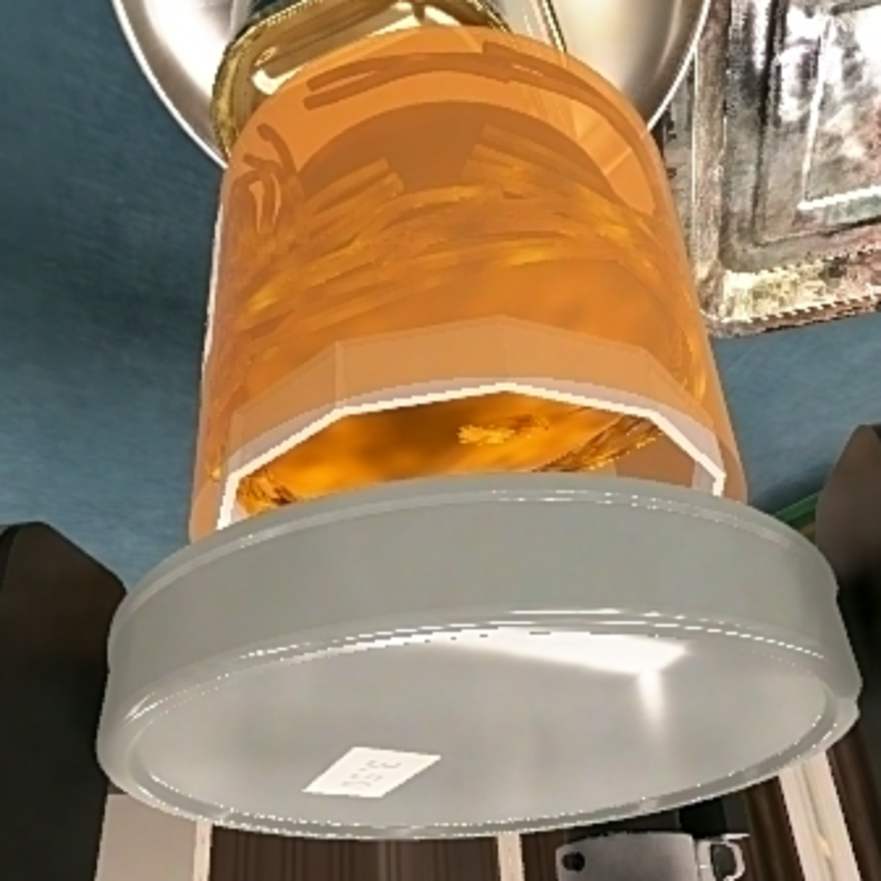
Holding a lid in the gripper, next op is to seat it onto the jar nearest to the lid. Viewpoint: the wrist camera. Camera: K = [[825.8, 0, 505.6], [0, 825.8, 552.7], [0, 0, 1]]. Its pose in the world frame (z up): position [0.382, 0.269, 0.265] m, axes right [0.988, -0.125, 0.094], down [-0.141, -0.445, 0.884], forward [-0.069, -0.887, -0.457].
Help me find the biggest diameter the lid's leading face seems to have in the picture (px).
724 px
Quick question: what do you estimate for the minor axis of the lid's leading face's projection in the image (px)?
287 px
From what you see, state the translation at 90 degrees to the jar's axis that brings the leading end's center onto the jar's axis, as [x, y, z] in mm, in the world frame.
[-1.6, -15.2, 0.0]
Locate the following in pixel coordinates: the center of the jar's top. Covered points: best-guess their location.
[474, 544]
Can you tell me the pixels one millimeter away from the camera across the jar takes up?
3.0
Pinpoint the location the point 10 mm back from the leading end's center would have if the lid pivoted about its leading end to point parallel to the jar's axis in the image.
[489, 745]
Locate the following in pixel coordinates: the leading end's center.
[483, 665]
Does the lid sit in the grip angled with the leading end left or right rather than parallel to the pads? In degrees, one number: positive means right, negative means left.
-1
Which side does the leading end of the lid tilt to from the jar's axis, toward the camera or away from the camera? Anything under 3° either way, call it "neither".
neither
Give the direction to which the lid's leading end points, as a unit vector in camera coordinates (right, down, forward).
[-0.08, -0.87, 0.49]
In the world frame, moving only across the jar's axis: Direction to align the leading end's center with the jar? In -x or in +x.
-x
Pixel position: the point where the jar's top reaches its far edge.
[482, 636]
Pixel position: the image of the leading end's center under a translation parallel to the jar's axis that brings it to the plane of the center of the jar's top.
[468, 493]
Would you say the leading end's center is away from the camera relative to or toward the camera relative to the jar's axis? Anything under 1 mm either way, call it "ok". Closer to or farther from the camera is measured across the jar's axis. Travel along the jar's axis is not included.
Toward
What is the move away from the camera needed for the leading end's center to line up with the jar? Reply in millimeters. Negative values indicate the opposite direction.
15.2
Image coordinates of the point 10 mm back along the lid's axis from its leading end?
[488, 744]
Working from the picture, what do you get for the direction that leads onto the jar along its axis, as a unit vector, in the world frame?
[0.00, 0.00, -1.00]
